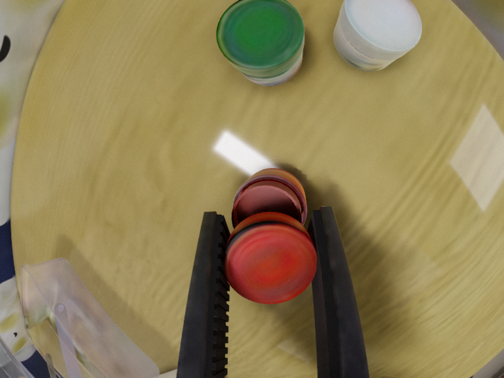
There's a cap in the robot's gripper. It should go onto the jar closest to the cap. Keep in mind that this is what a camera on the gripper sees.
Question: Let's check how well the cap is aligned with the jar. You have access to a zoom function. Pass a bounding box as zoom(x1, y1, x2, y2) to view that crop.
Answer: zoom(180, 170, 350, 340)
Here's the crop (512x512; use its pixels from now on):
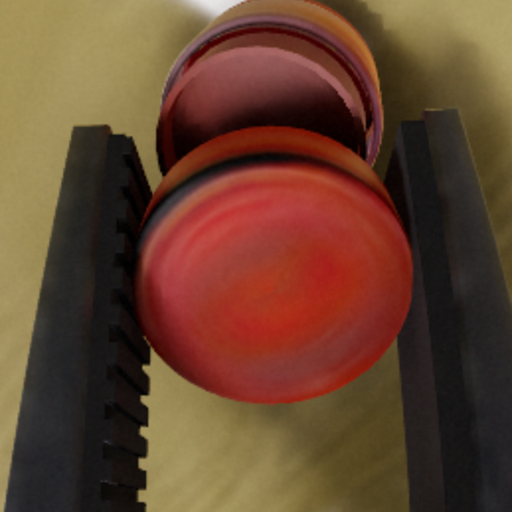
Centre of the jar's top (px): [259, 151]
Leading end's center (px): [270, 250]
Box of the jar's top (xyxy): [155, 46, 366, 245]
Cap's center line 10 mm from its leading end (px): [271, 285]
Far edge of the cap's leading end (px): [239, 354]
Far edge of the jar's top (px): [234, 241]
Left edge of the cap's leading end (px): [144, 218]
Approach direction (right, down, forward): [0.18, -0.23, 0.96]
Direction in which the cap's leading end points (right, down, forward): [0.06, -0.16, 0.99]
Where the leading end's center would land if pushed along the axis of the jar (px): [274, 232]
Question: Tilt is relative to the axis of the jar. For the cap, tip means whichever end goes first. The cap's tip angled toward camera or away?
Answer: away
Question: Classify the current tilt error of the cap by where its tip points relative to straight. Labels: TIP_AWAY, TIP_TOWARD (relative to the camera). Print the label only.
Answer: TIP_AWAY
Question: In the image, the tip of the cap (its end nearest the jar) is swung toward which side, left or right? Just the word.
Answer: left
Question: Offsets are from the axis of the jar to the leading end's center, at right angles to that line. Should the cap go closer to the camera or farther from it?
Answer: Closer
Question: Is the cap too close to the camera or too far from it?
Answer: Too far
